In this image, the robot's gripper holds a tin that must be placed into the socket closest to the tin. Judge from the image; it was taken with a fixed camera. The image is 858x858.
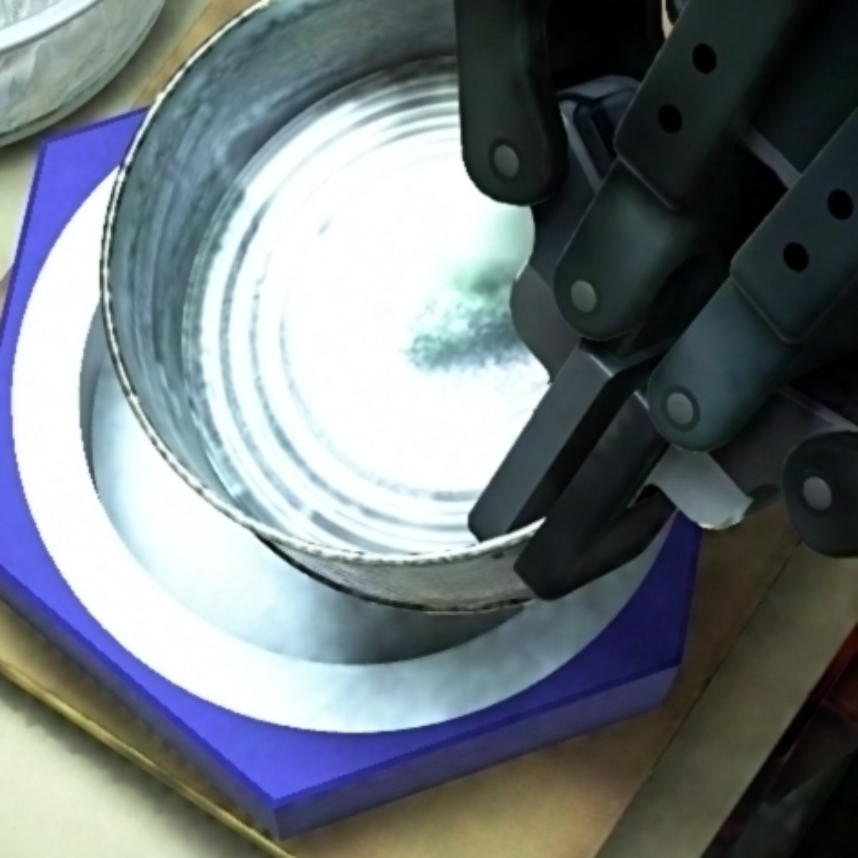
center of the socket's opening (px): (353, 394)
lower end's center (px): (460, 327)
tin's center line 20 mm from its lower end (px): (432, 284)
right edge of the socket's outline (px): (629, 404)
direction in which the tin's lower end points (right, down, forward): [0.21, 0.26, 0.94]
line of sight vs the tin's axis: 20°
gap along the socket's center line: 37.1 mm
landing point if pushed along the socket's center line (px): (453, 401)
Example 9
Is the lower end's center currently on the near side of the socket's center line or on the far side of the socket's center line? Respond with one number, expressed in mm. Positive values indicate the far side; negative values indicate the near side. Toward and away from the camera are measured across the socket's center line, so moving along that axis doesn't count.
-0.5
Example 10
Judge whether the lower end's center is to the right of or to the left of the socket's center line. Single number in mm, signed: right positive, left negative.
+15.6
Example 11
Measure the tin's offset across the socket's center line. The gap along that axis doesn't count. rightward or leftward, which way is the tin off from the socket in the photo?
rightward
